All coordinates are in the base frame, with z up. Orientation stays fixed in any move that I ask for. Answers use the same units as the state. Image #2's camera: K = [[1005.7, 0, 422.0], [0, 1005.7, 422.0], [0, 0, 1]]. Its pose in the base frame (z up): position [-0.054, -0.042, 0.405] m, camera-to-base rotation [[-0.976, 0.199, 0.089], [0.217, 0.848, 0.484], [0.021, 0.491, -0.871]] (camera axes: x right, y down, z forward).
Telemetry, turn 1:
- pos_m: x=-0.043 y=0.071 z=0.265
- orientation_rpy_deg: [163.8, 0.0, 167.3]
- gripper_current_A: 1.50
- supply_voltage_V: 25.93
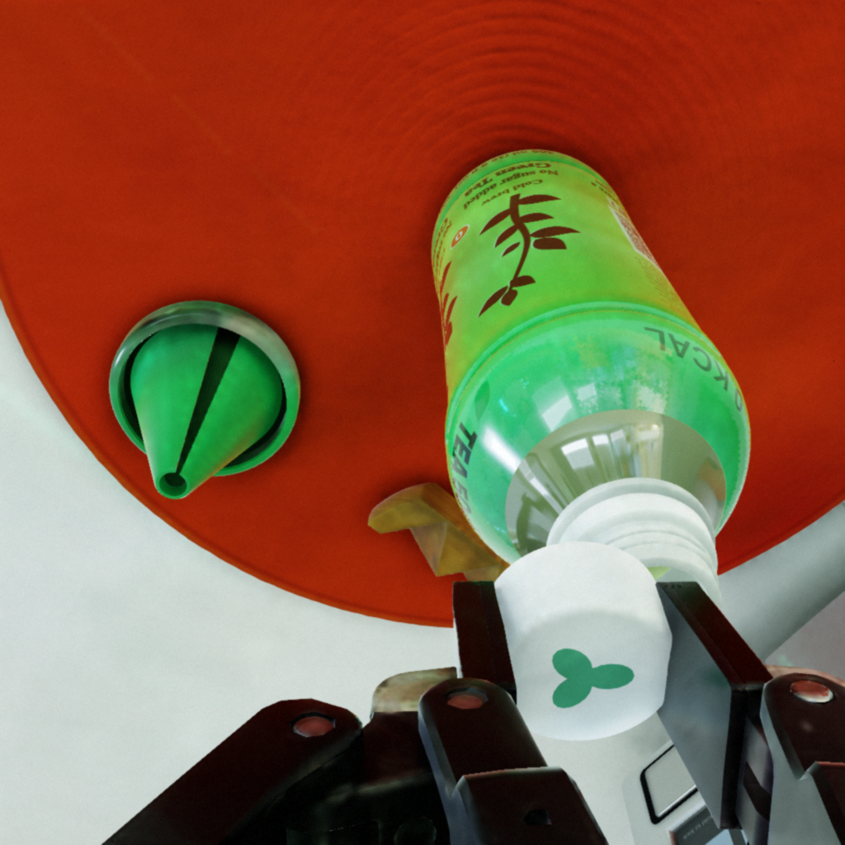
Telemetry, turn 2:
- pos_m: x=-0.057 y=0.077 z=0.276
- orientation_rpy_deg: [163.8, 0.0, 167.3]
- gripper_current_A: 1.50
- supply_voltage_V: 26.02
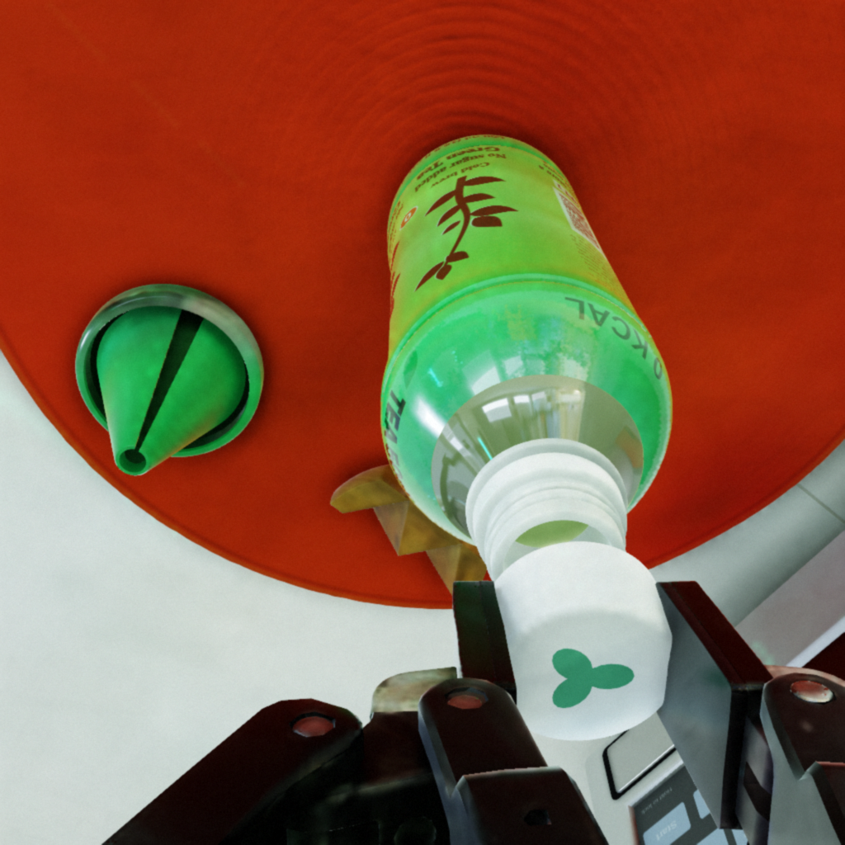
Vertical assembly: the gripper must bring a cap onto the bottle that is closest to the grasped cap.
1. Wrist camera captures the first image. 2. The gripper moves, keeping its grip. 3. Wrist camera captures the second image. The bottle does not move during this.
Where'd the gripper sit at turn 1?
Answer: x=-0.043 y=0.071 z=0.265
